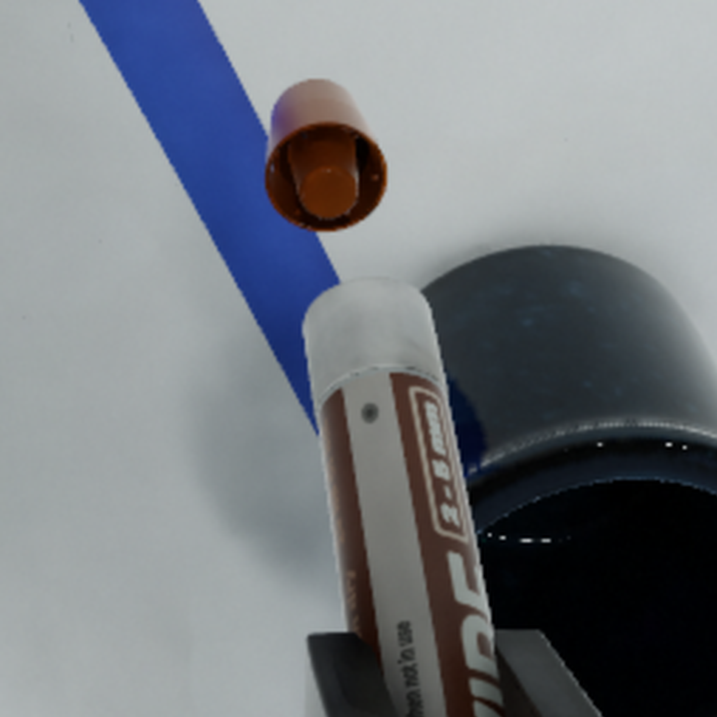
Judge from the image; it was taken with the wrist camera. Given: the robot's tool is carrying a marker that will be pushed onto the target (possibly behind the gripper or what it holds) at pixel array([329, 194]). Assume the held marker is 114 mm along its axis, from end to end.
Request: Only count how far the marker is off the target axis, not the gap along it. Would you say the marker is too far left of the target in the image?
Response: No
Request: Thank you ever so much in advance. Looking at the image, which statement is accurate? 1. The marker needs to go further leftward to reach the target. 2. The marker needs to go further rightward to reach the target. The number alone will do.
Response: 1
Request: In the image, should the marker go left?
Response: Yes
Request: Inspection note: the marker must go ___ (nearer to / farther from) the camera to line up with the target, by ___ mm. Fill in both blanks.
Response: Nearer to, 9.3 mm
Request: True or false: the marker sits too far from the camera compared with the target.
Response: True
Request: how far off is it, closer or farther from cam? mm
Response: farther, 9.3 mm
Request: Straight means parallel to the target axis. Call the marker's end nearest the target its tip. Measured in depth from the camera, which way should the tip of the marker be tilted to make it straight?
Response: Away from the camera
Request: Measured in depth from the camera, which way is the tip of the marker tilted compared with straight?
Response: Toward the camera
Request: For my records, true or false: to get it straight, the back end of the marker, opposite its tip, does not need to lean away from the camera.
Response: True
